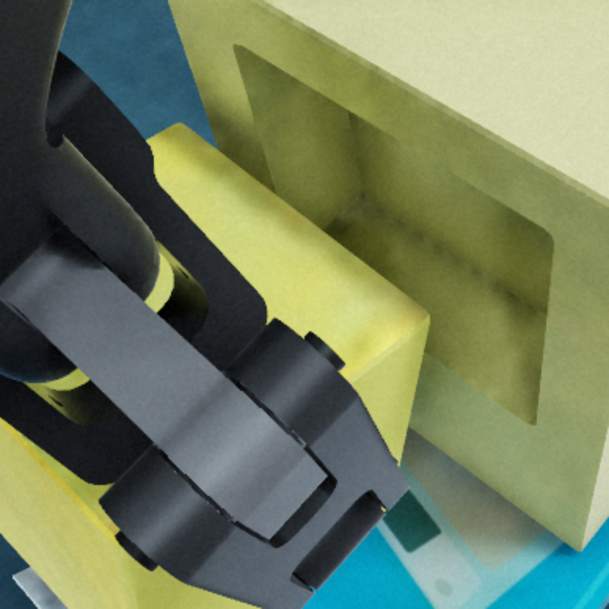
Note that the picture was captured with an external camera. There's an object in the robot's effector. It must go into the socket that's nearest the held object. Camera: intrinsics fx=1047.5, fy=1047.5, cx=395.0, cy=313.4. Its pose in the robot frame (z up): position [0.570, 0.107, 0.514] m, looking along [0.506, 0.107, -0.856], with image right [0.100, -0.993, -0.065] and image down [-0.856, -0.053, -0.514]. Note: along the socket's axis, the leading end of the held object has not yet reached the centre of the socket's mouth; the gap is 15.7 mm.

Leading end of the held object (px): (296, 320)
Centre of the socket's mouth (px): (395, 249)
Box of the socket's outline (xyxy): [230, 38, 554, 430]
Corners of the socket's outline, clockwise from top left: (230, 38), (554, 235), (537, 430), (293, 259)
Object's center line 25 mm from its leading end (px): (209, 381)
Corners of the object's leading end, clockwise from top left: (183, 116), (435, 312), (397, 502), (198, 325)
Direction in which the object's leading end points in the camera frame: [0.69, -0.51, 0.52]
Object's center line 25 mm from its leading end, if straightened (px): (217, 398)
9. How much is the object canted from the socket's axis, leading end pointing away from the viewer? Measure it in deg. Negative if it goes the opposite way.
10
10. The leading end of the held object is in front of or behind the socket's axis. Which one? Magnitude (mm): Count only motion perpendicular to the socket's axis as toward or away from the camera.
31.3 mm behind
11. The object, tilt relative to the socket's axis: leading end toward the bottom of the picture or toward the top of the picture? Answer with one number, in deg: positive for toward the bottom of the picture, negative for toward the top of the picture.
8
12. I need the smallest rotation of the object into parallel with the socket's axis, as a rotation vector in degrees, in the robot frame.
[-7, -11, 3]
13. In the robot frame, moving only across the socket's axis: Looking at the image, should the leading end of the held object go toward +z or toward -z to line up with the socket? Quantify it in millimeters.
26.0 mm +z
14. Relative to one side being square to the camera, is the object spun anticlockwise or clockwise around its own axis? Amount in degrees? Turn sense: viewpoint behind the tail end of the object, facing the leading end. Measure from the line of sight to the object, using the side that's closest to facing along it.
30° anticlockwise
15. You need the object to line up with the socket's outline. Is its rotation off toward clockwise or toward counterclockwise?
It's off toward clockwise.
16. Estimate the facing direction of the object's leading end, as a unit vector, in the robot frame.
[0.77, -0.60, -0.22]
